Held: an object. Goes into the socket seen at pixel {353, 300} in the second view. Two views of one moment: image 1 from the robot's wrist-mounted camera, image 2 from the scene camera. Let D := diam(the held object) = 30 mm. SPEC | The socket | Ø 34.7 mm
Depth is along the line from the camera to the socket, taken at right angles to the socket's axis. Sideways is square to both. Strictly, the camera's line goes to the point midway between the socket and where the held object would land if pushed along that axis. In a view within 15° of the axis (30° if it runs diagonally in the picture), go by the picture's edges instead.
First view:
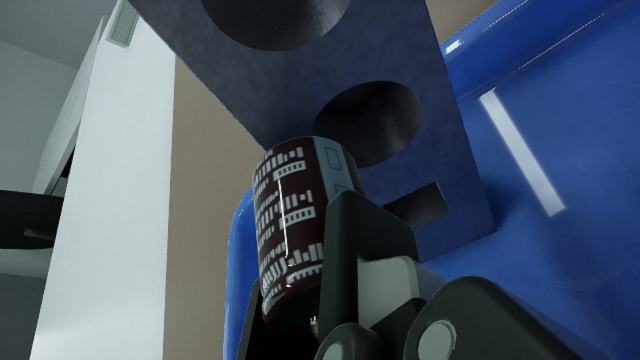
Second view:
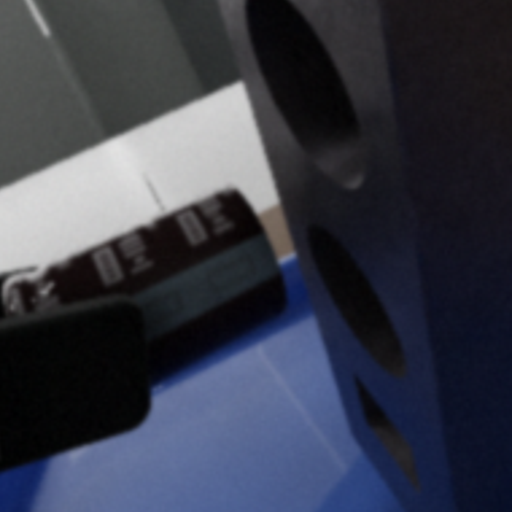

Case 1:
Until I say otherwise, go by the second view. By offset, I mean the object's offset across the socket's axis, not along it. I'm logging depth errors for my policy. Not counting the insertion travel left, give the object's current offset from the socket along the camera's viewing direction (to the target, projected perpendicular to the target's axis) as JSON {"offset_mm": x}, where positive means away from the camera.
{"offset_mm": 10}

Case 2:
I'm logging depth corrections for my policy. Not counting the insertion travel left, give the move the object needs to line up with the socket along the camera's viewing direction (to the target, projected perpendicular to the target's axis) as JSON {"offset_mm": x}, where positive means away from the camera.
{"offset_mm": -10}

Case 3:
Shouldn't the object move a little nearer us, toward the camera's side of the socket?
Yes

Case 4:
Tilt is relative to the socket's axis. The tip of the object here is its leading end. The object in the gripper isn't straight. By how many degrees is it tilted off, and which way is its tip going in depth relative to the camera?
3.0°, tip away from the camera

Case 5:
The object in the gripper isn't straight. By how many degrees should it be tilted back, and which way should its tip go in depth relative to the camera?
3.0°, tip toward the camera

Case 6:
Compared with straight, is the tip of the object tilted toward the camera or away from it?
The tip is tilted 3.0° away from the camera.

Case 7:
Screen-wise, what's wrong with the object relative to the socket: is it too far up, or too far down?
It's too far up on the screen.

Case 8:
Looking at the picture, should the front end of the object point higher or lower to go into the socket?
higher

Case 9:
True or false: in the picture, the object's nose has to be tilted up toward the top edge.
True
